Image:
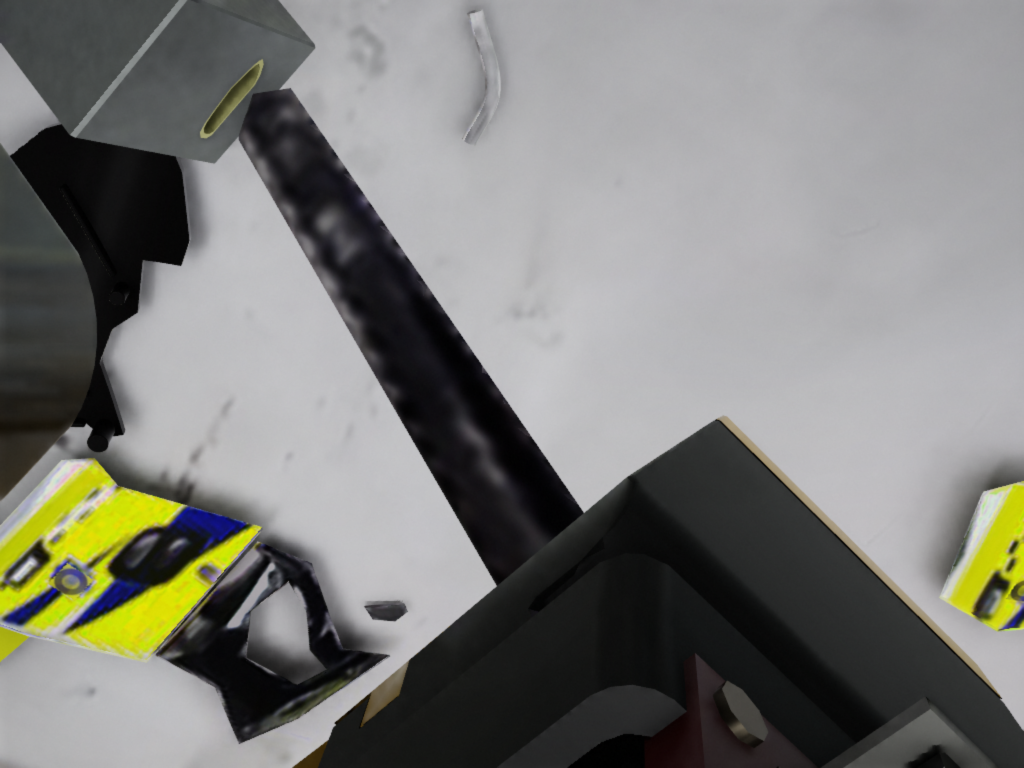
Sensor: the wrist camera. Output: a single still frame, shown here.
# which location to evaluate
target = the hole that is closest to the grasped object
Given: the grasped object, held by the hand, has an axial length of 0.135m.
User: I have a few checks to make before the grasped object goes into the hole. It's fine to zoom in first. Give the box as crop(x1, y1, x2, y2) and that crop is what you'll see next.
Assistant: crop(130, 0, 530, 400)
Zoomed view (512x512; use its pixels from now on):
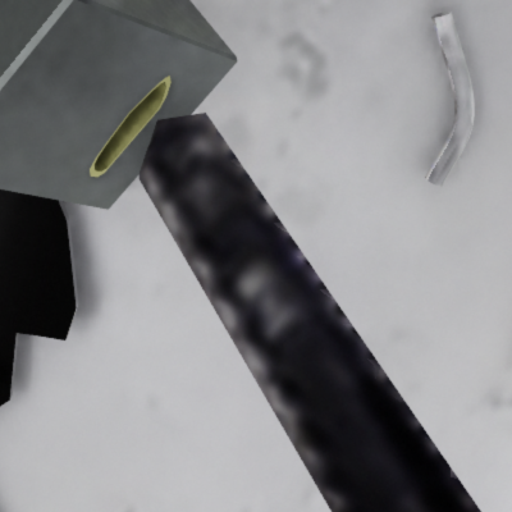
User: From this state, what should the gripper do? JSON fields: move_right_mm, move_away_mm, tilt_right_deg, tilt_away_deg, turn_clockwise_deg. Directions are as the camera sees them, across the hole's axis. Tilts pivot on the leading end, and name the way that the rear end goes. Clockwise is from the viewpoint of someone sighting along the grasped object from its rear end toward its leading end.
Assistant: {"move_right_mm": -2.3, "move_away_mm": 3.6, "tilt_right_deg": 5, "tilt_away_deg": 11, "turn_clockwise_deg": 0}
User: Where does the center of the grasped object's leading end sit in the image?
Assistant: (156, 126)
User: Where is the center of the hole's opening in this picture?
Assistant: (130, 127)
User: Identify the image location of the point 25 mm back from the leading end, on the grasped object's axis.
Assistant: (260, 288)
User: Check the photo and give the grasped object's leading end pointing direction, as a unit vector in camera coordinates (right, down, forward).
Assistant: [-0.52, -0.76, 0.38]
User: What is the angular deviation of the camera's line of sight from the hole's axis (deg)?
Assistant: 60
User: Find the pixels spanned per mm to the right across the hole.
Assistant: 8.9
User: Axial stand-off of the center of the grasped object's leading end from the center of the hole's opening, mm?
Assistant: 3.9 mm
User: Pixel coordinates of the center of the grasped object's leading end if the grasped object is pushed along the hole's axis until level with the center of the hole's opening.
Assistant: (136, 101)
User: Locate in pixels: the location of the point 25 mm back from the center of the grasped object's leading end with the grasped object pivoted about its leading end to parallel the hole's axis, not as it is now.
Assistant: (289, 292)
